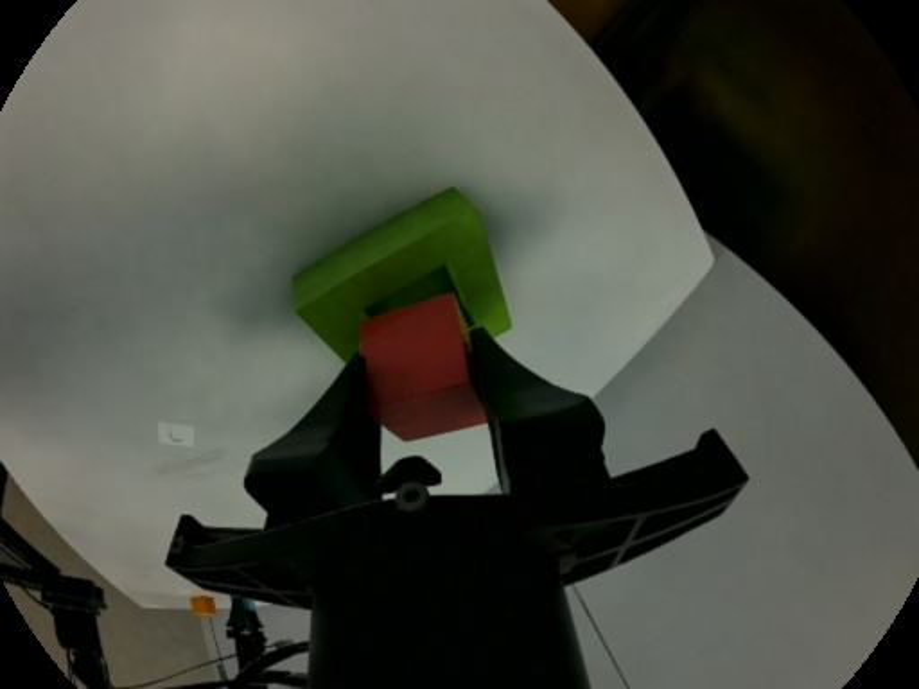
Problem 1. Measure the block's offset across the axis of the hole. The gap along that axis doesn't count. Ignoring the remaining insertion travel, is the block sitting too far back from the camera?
No.

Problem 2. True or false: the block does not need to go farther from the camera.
False

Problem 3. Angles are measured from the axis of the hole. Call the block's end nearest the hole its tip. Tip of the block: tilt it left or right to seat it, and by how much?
Left by 16°

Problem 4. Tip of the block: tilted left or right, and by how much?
Right by 16°

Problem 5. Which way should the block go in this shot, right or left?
It should go right.

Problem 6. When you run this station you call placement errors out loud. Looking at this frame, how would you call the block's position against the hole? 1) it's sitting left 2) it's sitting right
1

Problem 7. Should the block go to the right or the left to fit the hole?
It should go to the right.

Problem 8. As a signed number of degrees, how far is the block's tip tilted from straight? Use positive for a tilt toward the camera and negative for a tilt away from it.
+3°

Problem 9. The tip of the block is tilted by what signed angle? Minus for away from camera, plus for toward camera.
+3°
